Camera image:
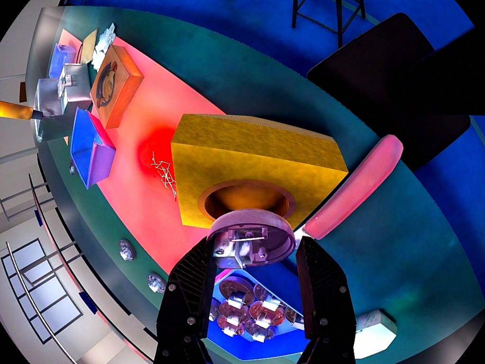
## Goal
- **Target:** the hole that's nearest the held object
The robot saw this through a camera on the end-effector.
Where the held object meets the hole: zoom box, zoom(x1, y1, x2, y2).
zoom(170, 150, 340, 320)
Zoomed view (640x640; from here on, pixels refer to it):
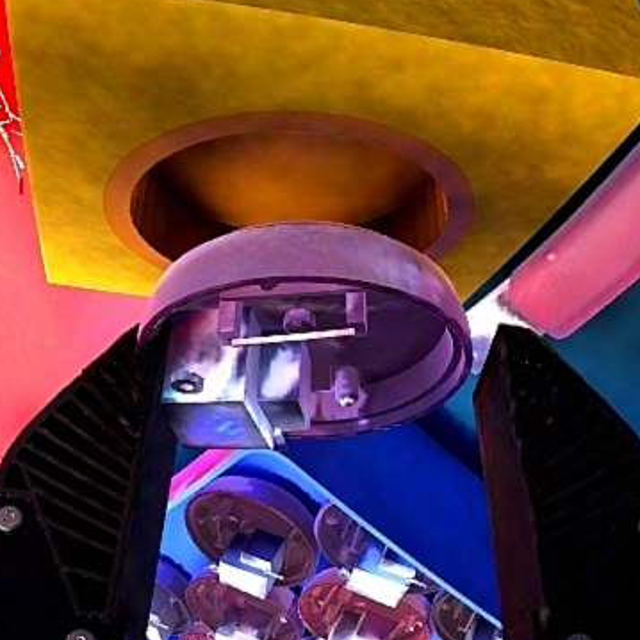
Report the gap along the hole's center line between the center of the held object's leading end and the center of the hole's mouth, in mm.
15 mm
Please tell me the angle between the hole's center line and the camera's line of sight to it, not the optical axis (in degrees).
61°
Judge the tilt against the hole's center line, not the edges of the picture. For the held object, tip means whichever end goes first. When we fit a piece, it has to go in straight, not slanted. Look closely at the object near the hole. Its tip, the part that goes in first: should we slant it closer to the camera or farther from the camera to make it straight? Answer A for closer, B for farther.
A
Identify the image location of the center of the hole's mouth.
(288, 224)
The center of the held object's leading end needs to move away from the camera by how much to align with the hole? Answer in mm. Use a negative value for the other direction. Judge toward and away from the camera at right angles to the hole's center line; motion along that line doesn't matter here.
-7
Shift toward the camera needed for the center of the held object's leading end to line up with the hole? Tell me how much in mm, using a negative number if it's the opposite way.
+7
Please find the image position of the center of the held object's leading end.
(305, 304)
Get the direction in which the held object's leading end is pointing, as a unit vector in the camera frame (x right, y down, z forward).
[0.05, -0.67, 0.74]
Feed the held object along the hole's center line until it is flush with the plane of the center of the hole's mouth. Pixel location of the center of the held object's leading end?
(306, 241)
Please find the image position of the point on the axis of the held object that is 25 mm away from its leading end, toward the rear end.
(303, 415)
